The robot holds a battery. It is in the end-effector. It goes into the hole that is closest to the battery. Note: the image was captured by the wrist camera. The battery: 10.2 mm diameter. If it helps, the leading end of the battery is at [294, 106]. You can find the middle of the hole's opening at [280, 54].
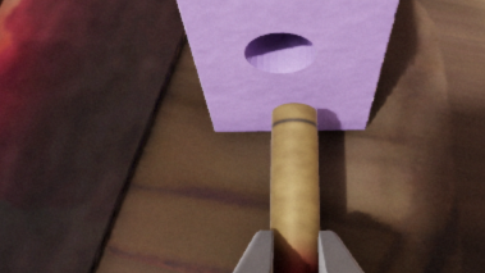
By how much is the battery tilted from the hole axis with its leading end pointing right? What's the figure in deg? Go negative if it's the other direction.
1
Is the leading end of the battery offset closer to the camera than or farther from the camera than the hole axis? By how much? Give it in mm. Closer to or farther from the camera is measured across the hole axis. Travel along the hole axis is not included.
farther, 10 mm
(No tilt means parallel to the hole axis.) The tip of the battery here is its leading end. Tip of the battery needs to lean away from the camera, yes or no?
Yes
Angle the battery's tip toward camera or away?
away
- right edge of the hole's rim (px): [317, 53]
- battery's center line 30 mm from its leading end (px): [295, 240]
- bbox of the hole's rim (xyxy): [244, 32, 316, 73]
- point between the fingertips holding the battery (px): [295, 254]
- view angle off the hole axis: 56 deg
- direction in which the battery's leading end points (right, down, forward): [-0.01, -0.91, 0.40]
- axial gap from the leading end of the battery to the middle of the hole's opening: 8 mm
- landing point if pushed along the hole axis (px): [293, 77]
